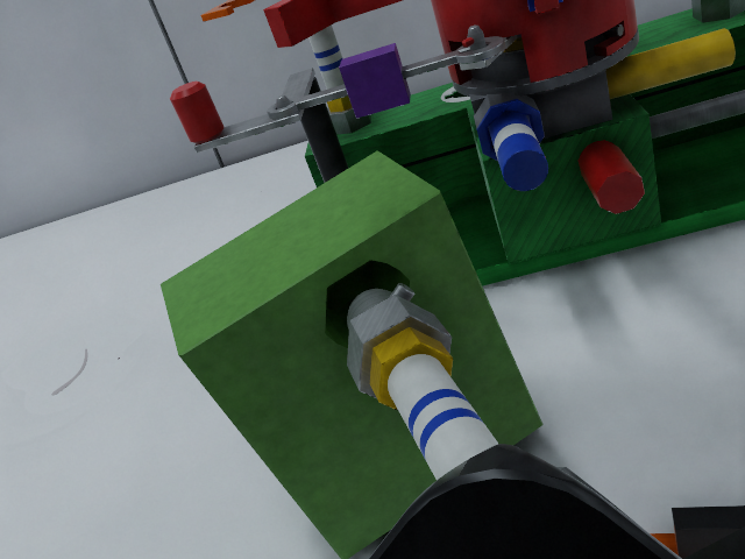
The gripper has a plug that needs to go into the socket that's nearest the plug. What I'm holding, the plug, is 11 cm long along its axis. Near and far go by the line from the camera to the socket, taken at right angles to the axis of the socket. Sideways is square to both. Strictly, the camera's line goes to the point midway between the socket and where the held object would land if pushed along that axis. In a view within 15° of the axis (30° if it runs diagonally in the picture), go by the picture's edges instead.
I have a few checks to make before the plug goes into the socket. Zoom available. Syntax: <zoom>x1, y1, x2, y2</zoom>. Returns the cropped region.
<zoom>300, 220, 590, 510</zoom>
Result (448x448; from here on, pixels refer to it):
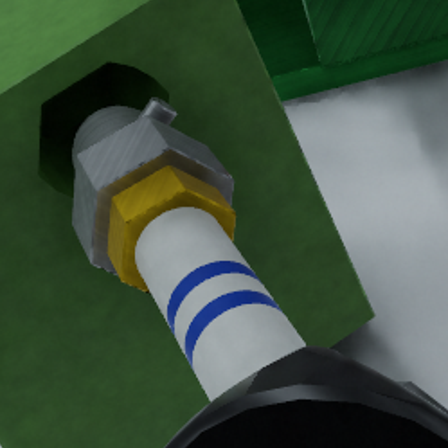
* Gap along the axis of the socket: 3.2 mm
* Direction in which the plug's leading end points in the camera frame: [-0.27, -0.39, 0.88]
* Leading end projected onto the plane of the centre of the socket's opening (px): (106,134)
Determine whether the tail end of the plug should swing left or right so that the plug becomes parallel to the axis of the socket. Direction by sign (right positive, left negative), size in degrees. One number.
4
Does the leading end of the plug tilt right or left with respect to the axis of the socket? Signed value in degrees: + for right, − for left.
4
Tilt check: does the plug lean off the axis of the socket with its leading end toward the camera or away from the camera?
Away
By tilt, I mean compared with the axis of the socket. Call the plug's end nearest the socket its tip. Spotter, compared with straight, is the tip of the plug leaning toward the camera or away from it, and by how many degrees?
Away from the camera, 4°
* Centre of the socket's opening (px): (104,134)
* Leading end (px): (112,142)
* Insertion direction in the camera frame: [-0.36, -0.39, 0.85]
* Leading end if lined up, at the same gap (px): (110,142)
